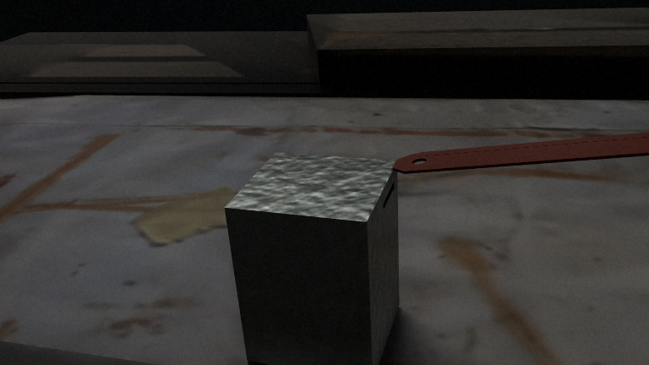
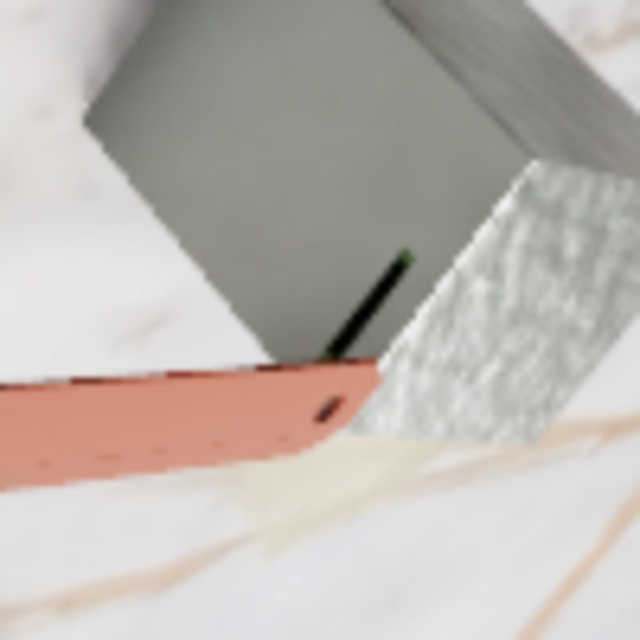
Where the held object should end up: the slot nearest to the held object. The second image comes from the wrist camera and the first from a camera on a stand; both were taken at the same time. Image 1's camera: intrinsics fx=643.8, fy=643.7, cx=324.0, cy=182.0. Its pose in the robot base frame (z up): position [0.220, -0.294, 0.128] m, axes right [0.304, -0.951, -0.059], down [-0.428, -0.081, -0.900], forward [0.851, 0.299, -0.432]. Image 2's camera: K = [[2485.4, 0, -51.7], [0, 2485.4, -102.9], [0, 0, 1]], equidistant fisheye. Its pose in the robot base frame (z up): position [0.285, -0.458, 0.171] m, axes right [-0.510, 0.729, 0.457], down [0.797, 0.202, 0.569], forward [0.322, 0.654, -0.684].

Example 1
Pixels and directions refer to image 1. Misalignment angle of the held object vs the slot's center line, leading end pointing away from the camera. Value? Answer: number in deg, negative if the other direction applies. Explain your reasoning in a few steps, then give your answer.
If it were straight, the held object would be seen about 79° from end-on
It's seen about 74° from end-on
Its rear end leans 79 - 74 = 5° nearer to the camera, so its leading end points further from the camera
Final answer: 5
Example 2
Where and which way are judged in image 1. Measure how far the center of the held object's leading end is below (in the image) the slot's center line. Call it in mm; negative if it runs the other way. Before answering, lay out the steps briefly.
Leading end at (395, 164), slot at (388, 195)
Gap along the axis ≈ 0.5 mm
Pushed straight in, it lands at (393, 164)
Its miss has a component of 31.2 px toward the top of the picture
Scale that way ≈ 3.58 px/mm
Offset = 31.2 / 3.58 = 8.7 mm
Final answer: -8.7
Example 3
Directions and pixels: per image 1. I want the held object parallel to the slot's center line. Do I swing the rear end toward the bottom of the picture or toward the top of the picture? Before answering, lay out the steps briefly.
Leading end at (395, 164)
50 mm back along its center line: (586, 149)
If it were straight, that would be at (585, 178)
The difference has a component of 28.8 px toward the top of the picture
At about 3.93 px/mm, that's 28.8 / 3.93 = 7.3 mm
Its rear end leans asin(7.3 / 50) = 8° that way, so its leading end points toward the bottom of the picture
Final answer: Down
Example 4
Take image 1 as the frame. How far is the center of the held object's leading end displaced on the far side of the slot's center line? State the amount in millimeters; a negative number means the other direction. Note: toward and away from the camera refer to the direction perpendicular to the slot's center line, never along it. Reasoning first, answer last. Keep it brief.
Image 1: leading end at (395, 164), slot at (388, 195)
Image 2: leading end at (362, 402), slot at (365, 312)
Let g be the gap along the axis, d the offset away from image 1's camera, and s the offset downward in image 1
s ≈ -8.7 mm
In image 1 it looks 1.0 mm out along the axis: 0.98 g + 0.2 d = 1.0
In image 2 it looks -0.9 mm out along the axis: 0.61 g + 0.7 d + 0.37 s = -0.9
Solving: g = 0.4 mm, d = 2.9 mm
Final answer: 2.9
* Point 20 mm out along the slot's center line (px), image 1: (461, 201)
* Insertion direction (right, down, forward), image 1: [-0.95, -0.08, 0.30]
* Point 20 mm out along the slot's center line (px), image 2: (237, 295)
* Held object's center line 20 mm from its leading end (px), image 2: (257, 413)
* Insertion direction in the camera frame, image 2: [0.73, 0.20, 0.65]
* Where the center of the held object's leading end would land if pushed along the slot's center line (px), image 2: (365, 402)
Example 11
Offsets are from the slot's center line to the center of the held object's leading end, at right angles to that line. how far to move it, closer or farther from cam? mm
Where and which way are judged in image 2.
farther, 1.3 mm
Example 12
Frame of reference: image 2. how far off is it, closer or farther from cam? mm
closer, 1.3 mm
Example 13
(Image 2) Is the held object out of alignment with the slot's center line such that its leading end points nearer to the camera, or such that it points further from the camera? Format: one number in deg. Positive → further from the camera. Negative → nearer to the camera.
9
